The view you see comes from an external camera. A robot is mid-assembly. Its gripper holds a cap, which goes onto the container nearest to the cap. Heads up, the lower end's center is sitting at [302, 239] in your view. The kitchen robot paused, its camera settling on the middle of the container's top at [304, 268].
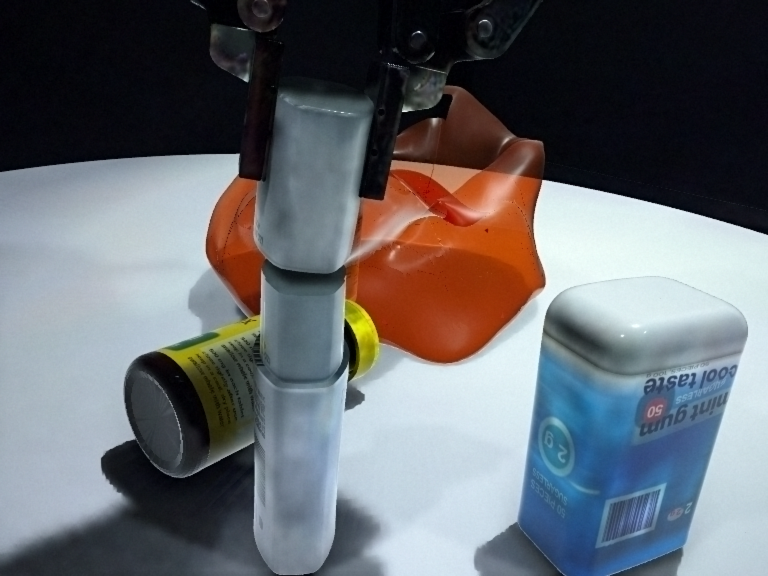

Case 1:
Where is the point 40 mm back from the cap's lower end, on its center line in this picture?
[320, 112]
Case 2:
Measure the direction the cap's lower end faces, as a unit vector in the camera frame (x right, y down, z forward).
[-0.18, 0.88, 0.44]
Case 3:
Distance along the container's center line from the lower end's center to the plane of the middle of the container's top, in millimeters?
5 mm
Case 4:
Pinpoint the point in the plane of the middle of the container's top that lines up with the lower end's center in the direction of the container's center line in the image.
[302, 255]
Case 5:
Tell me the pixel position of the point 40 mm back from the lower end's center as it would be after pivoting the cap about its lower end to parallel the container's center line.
[308, 109]
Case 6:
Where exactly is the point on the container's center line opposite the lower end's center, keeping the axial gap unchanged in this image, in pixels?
[305, 251]
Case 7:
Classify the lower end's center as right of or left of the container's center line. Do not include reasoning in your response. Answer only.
Left
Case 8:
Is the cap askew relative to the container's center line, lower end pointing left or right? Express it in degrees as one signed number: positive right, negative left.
-5
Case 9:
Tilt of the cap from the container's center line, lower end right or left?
Left
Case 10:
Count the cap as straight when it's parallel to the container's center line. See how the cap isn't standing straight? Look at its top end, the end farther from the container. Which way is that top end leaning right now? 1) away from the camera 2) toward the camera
2
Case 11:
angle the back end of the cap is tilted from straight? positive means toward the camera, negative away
+4°
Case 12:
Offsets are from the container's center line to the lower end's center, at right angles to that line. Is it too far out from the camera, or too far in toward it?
Too far out from the camera, 11 mm.
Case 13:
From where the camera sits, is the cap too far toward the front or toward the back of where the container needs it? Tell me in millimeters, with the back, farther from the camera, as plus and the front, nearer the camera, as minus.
+11 mm
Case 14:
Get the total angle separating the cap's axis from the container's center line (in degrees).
7 degrees
